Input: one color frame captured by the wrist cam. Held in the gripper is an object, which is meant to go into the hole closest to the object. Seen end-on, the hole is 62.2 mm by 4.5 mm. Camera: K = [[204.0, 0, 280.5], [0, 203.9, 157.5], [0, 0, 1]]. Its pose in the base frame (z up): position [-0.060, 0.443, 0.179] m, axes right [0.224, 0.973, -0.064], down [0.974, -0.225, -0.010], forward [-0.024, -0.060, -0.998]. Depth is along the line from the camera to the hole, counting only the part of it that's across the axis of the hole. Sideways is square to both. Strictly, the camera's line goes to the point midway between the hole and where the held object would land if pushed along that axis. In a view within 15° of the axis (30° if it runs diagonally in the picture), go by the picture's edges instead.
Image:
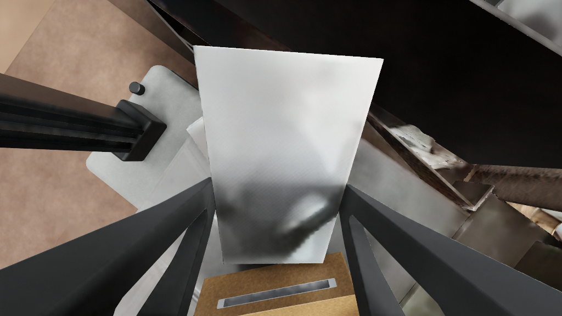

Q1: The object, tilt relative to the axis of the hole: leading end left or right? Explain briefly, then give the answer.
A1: Leading end at (274, 261)
50 mm back along its center line: (279, 200)
If it were straight, that would be at (250, 197)
The difference has a component of 24.7 px right
At about 2.05 px/mm, that's 24.7 / 2.05 = 12.0 mm
Its back end leans asin(12.0 / 50) = 14° that way, so its leading end points left
Final answer: Left

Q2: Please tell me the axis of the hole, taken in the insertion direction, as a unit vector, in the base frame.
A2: [0.88, 0.00, -0.47]

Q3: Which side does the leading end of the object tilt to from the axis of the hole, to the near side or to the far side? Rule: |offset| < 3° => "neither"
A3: Far side

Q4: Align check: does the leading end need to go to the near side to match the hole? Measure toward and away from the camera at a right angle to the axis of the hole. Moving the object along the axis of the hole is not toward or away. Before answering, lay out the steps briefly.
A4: Leading end at (274, 261), hole at (275, 293)
Gap along the axis ≈ 9.8 mm
Pushed straight in, it lands at (277, 271)
Its miss has a component of 18.3 px to the far side
Scale that way ≈ 1.56 px/mm
Offset = 18.3 / 1.56 = 11.7 mm
Final answer: Yes

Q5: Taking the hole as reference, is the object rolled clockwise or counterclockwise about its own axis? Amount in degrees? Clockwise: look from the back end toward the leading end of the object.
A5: 0°

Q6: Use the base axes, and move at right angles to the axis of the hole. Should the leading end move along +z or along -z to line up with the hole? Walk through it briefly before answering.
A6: Move right ≈ -6.1 mm, along [-0.15, 0.94, -0.29]
Move to the far side ≈ -11.8 mm, along [-0.44, -0.33, -0.83]
z: -6.1 × -0.29 + -11.8 × -0.83 = 11.6 mm
Final answer: +z

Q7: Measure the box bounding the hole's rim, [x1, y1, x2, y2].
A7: [223, 279, 329, 307]

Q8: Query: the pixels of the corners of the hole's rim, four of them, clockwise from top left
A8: (224, 299), (327, 279), (329, 287), (223, 307)

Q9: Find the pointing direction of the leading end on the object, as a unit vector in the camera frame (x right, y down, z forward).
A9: [-0.07, 0.85, 0.52]

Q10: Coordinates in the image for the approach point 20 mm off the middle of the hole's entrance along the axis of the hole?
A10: (266, 272)

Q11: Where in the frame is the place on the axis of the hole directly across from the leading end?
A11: (271, 283)
